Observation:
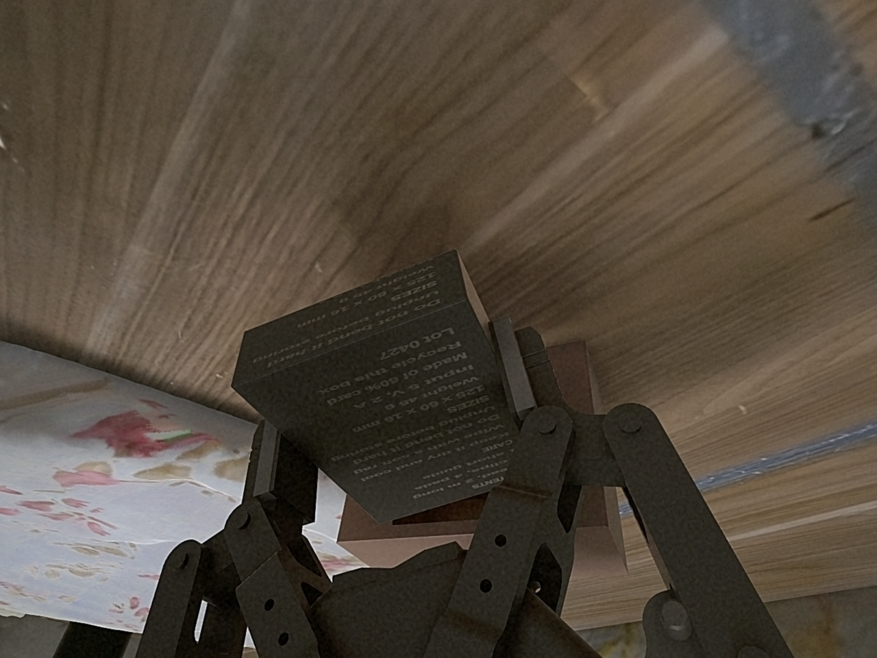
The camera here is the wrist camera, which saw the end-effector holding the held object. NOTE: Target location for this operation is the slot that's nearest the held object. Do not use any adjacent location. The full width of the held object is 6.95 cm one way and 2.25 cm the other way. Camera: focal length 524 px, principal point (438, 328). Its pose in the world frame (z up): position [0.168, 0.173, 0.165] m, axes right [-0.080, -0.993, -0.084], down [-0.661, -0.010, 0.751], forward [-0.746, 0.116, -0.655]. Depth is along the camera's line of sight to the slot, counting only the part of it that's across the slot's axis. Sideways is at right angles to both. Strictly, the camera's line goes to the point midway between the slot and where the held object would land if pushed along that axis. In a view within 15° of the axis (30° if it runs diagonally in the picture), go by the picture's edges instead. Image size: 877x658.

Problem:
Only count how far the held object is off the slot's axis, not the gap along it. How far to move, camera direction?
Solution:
2.0 mm away from the camera.

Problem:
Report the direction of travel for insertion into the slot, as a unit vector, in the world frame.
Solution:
[-0.95, -0.30, 0.00]

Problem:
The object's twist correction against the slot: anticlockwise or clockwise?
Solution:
The twist correction is clockwise.

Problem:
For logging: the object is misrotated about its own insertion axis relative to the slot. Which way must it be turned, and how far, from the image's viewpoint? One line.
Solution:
clockwise 12.4 degrees

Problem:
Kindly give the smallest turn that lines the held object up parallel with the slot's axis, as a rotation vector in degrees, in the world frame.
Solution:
[0, -2, 0]

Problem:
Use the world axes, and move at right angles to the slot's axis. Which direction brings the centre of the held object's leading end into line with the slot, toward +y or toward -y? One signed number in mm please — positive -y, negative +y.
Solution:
-1.3

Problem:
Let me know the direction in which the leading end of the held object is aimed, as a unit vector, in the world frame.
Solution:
[-0.95, -0.30, 0.03]

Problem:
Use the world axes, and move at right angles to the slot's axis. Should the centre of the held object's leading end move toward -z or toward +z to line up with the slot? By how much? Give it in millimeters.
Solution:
-z, 1.5 mm

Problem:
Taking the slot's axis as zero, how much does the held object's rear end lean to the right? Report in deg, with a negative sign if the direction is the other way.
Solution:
1.2

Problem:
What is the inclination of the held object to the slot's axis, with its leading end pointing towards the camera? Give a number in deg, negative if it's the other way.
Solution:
1.1

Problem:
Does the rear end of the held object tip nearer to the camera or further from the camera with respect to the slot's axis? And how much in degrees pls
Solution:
further, 1.1 degrees
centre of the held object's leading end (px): (458, 473)
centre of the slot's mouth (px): (471, 491)
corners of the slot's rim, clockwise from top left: (399, 472), (554, 455), (558, 513), (391, 525)
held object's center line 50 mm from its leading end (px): (406, 401)
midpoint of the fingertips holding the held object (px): (397, 373)
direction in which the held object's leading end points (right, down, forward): [0.37, 0.65, 0.66]
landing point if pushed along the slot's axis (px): (474, 494)
